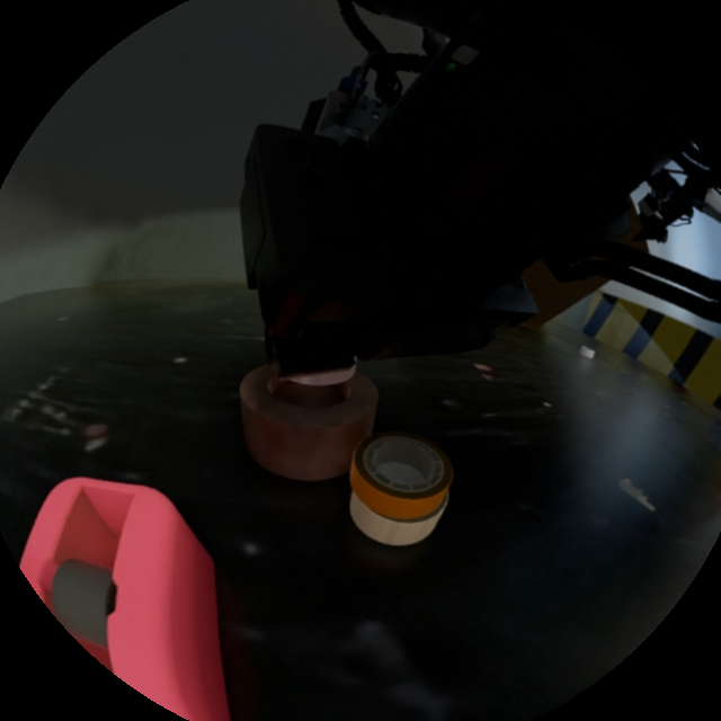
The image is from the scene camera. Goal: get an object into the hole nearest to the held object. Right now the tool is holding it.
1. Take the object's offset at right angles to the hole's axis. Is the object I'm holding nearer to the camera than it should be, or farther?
It's farther than it should be.
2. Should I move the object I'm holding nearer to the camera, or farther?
I should move it nearer.
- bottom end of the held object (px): (314, 366)
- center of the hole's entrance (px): (309, 385)
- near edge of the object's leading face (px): (314, 385)
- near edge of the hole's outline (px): (307, 407)
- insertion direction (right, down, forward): [-0.13, 0.92, 0.37]
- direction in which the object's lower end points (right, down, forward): [-0.12, 0.92, 0.36]
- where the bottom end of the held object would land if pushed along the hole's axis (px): (313, 383)
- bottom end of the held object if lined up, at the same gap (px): (310, 368)
